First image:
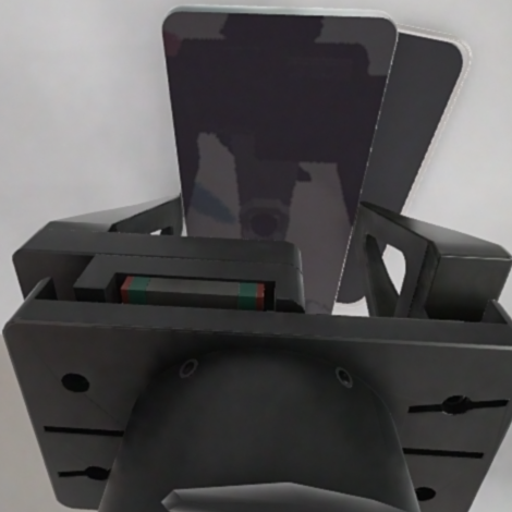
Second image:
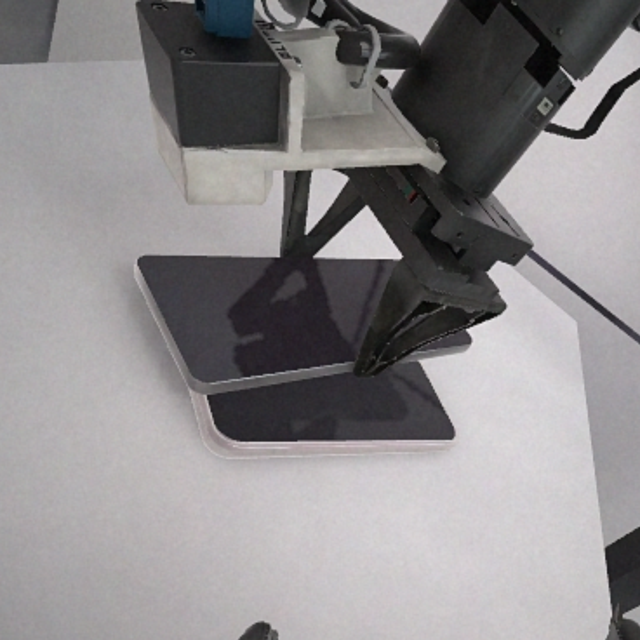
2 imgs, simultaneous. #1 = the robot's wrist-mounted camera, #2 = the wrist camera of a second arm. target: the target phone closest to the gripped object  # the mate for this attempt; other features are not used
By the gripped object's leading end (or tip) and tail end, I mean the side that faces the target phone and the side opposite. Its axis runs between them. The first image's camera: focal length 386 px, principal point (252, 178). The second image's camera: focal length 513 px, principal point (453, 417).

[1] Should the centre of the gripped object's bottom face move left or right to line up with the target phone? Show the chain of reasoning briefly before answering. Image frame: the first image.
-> Leading end at (268, 203), target phone at (337, 186)
Gap along the axis ≈ 17.7 mm
Pushed straight on, it lands at (268, 185)
Its miss has a component of 67.3 px left
Scale that way ≈ 2.06 px/mm
Offset = 67.3 / 2.06 = 32.7 mm
So: Right

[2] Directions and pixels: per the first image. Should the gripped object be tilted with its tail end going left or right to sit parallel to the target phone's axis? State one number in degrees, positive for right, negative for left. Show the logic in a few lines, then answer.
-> Leading end at (268, 203)
10 mm back along its center line: (268, 218)
If it were straight, that would be at (268, 215)
The difference has a component of 1.0 px left
At about 2.32 px/mm, that's 1.0 / 2.32 = 0.4 mm
Its tail end leans asin(0.4 / 10) = 2° that way, so its leading end points right
So: 2

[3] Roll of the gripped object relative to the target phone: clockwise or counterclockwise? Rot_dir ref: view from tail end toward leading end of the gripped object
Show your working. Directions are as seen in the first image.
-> Across its leading end, its midline runs from (186, 199) to (351, 207)
Matched to the target phone, that would run from (186, 189) to (348, 216)
So it's rolled about 9° counterclockwise
So: Counterclockwise

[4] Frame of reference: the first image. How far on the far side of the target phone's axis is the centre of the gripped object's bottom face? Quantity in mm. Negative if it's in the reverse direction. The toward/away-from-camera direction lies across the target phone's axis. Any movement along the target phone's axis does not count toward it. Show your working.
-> The first image: leading end at (268, 203), target phone at (337, 186)
The second image: leading end at (328, 317), target phone at (341, 387)
Let g be the gap along the axis, d the offset away from the first image's camera, and s the offset to the right in the first image
s ≈ -32.7 mm
In the first image it looks -1.8 mm out along the axis: 0.5 g + 0.85 d + 0.15 s = -1.8
In the second image it looks 25.3 mm out along the axis: 0.79 g - 0.57 d - 0.23 s = 25.3
Solving: g = 17.6 mm, d = -6.7 mm
So: -6.7

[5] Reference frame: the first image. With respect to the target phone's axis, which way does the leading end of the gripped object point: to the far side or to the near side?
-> Near side

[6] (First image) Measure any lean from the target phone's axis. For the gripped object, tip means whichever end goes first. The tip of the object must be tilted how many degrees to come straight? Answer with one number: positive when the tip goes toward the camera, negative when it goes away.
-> -9°
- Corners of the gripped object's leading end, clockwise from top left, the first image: (164, 2), (396, 9), (327, 316), (199, 309)
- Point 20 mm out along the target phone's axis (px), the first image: (344, 208)
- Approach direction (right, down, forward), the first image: [0.04, -0.46, 0.89]
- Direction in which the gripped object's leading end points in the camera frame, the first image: [0.05, -0.60, 0.80]
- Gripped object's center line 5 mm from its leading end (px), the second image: (331, 311)
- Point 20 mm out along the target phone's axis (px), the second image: (360, 362)
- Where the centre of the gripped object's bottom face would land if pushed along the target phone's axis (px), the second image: (313, 340)
